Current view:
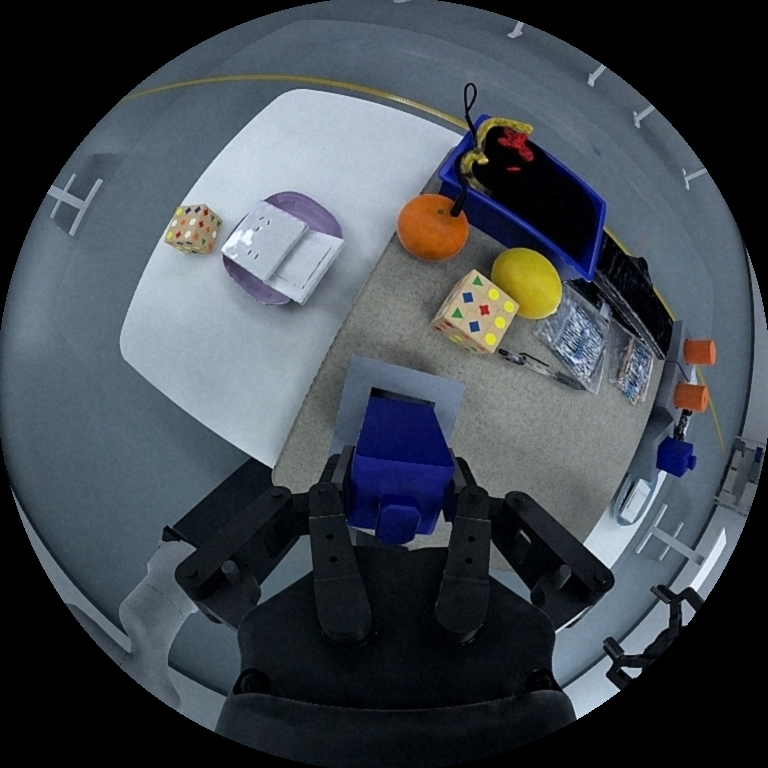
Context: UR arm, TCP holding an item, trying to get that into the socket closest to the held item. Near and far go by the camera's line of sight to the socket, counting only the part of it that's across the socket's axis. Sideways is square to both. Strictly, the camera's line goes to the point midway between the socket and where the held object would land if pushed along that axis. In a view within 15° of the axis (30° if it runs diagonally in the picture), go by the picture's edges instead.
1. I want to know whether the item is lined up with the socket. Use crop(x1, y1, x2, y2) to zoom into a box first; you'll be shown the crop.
crop(270, 320, 510, 560)
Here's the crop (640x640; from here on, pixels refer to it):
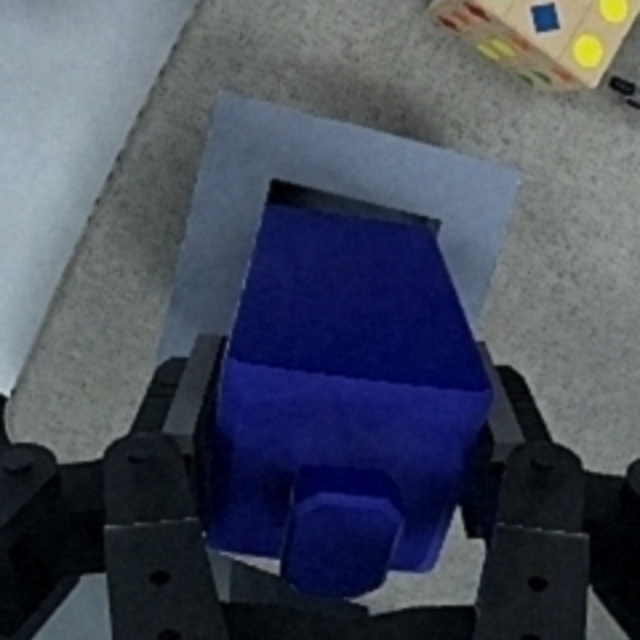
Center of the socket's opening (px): (335, 284)
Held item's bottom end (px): (336, 291)

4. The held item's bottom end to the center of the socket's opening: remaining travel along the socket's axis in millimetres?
Unclear from this far: roughly 0 to 20 mm. A closer look would help.
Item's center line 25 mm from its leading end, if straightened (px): (346, 318)
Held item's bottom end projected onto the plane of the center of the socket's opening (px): (333, 284)

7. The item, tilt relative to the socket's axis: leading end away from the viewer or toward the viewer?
Toward

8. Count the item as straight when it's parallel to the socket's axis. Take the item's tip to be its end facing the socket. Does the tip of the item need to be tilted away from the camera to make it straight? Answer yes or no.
yes

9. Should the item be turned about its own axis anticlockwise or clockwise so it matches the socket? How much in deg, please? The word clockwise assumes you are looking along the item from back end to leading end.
Clockwise, 6 degrees

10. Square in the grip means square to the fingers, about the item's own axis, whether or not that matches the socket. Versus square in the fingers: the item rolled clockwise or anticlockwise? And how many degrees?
Clockwise, 7 degrees
